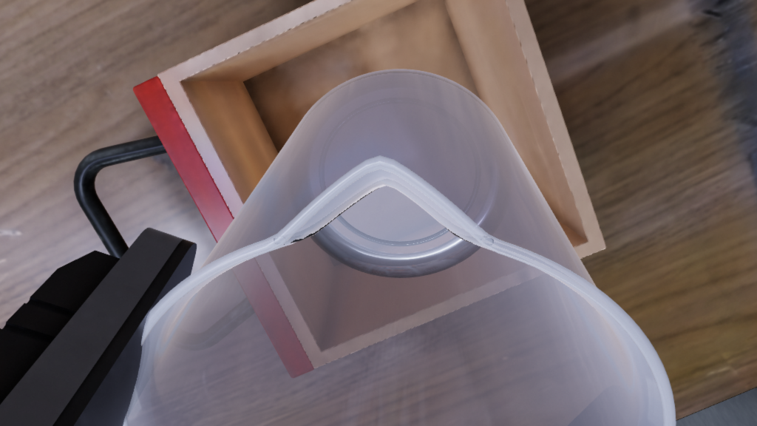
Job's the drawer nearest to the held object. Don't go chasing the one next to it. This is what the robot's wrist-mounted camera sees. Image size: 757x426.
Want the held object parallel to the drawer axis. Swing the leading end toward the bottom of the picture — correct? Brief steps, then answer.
Leading end at (399,176)
50 mm back along its center line: (395,270)
If it were straight, that would be at (416,218)
The difference has a component of 53.5 px toward the bottom of the picture
At about 4.44 px/mm, that's 53.5 / 4.44 = 12.0 mm
Its tail end leans asin(12.0 / 50) = 14° that way, so its leading end points toward the top of the picture
Answer: Yes

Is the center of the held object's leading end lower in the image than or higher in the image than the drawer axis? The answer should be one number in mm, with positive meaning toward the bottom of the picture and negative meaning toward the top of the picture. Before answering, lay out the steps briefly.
Leading end at (399,176), drawer at (394,165)
Gap along the axis ≈ 11.1 mm
Pushed straight in, it lands at (396,169)
Its miss has a component of 4.5 px toward the bottom of the picture
Scale that way ≈ 3.03 px/mm
Offset = 4.5 / 3.03 = 1.5 mm
Answer: +1.5

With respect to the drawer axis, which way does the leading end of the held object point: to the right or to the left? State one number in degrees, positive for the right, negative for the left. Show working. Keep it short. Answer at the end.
Leading end at (399,176)
50 mm back along its center line: (395,270)
If it were straight, that would be at (416,218)
The difference has a component of 19.9 px to the left
At about 4.65 px/mm, that's 19.9 / 4.65 = 4.3 mm
Its tail end leans asin(4.3 / 50) = 5° that way, so its leading end points to the right
Answer: +5
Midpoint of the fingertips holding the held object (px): (398,348)
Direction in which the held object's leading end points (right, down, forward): [0.05, -0.48, 0.88]
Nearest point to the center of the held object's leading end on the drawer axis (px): (397,171)
